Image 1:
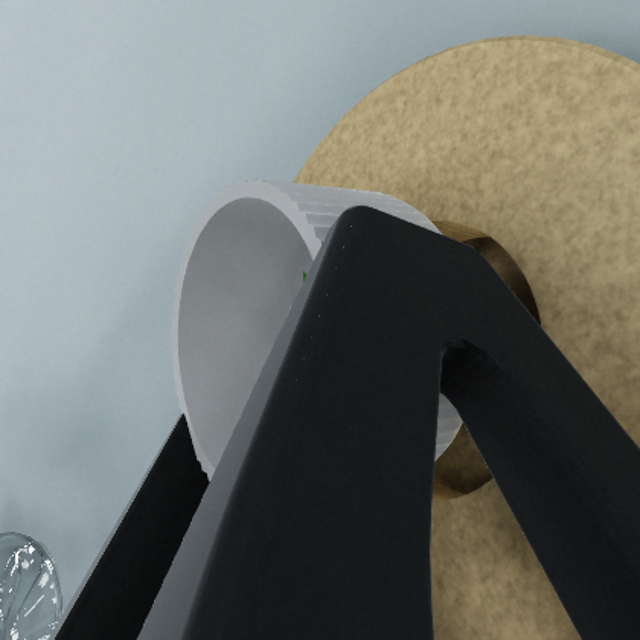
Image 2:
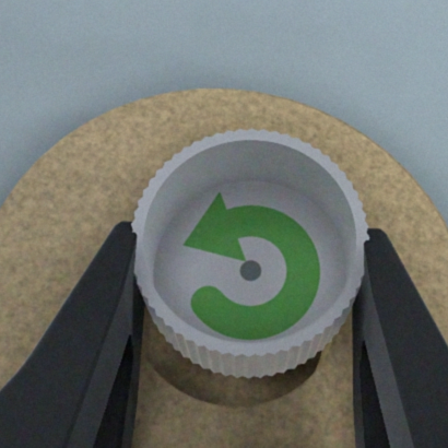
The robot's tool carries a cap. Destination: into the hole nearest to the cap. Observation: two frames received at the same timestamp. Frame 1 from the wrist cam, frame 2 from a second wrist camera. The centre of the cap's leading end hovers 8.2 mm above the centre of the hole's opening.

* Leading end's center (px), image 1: (375, 334)
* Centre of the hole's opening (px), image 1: (421, 354)
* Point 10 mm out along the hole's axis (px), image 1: (360, 347)
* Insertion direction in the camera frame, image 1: [0.75, 0.19, 0.63]
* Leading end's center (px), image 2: (250, 274)
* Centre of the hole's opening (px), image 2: (235, 300)
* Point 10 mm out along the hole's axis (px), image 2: (244, 276)
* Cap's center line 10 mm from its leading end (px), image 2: (250, 253)
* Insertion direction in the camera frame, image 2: [-0.20, 0.50, 0.85]
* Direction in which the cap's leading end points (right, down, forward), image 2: [-0.05, 0.42, 0.91]
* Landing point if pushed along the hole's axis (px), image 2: (242, 294)
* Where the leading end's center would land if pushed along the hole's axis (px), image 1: (424, 341)
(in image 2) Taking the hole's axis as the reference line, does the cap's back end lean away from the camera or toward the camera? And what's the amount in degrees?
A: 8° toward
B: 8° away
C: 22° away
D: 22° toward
A
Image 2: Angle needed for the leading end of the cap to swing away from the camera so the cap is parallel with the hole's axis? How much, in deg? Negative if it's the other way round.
-8
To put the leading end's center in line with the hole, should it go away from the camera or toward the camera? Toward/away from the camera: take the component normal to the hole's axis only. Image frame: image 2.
Toward
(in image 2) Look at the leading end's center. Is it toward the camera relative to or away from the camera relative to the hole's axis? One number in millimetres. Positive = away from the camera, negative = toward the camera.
1
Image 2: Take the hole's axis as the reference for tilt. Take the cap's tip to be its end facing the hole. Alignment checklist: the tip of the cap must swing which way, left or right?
left
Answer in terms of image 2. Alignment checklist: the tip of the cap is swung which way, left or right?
right
